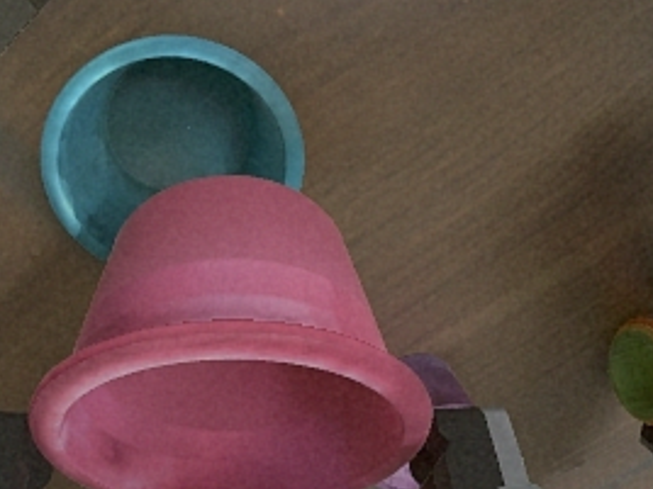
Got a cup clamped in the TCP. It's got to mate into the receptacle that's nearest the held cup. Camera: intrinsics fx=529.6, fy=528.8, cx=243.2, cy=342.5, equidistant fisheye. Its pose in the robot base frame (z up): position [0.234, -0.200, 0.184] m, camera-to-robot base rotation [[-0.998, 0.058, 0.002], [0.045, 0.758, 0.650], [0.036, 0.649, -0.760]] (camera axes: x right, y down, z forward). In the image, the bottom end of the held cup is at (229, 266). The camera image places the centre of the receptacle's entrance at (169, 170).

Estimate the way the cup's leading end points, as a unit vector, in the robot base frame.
[-0.02, -0.23, -0.97]
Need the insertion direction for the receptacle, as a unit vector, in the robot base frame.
[0.00, 0.00, -1.00]
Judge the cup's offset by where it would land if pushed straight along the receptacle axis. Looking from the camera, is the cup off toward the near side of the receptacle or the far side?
Far side
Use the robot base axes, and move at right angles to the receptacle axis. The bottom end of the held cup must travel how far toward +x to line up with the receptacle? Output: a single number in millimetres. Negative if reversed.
+15
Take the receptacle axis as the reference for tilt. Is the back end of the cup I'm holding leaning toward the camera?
No.
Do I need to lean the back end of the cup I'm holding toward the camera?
Yes.
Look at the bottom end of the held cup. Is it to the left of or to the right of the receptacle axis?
Right
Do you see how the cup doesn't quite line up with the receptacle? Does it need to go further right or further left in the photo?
It needs to go further left.
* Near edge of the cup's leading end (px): (245, 172)
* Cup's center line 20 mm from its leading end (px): (229, 337)
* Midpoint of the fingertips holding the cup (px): (230, 424)
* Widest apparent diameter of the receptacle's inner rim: 229 px
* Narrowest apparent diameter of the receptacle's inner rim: 210 px
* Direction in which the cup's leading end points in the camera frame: [-0.02, -0.81, 0.59]
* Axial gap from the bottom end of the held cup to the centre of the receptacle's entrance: 37 mm
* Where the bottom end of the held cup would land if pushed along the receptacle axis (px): (227, 198)
